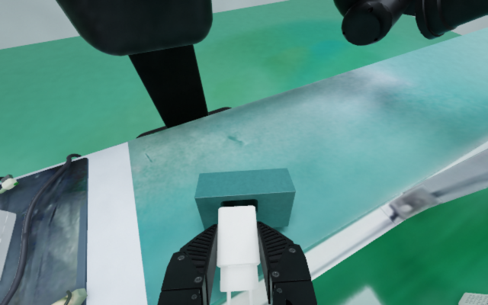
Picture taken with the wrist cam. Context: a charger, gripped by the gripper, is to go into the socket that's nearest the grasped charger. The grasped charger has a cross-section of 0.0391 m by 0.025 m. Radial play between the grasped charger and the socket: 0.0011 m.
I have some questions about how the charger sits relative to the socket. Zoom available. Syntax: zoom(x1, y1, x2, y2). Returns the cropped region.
zoom(180, 155, 330, 305)
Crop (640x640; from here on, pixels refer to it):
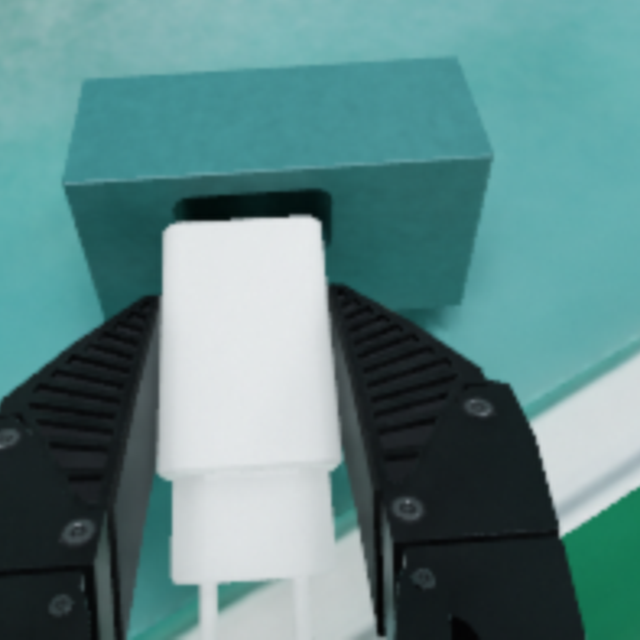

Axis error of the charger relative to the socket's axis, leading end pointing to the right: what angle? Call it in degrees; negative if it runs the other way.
-0.1

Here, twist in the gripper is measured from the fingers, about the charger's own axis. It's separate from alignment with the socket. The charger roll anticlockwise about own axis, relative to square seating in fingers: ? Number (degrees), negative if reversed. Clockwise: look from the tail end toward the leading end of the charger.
-0.4

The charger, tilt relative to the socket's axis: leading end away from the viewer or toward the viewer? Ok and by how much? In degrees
18.0 deg toward

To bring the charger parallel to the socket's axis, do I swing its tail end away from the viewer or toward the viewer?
toward

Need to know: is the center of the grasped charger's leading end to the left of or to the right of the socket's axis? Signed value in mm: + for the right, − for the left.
-3

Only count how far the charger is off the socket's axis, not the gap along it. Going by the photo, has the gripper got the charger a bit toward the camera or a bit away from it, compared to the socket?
A bit toward the camera, 3 mm.

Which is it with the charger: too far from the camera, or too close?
Too close to the camera, 3 mm.

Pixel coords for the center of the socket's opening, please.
[254, 225]

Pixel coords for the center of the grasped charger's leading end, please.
[243, 233]

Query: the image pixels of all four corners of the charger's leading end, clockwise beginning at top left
[161, 221], [321, 213], [315, 244], [172, 252]

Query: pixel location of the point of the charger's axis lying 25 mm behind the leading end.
[246, 338]

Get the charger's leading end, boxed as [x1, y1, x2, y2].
[161, 213, 321, 252]

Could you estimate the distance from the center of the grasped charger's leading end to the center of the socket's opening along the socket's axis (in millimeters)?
4

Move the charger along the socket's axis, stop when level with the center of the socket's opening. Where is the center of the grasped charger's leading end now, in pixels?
[242, 219]

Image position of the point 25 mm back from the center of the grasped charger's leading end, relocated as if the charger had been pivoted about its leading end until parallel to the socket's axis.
[245, 326]

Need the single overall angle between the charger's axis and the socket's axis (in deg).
18.0
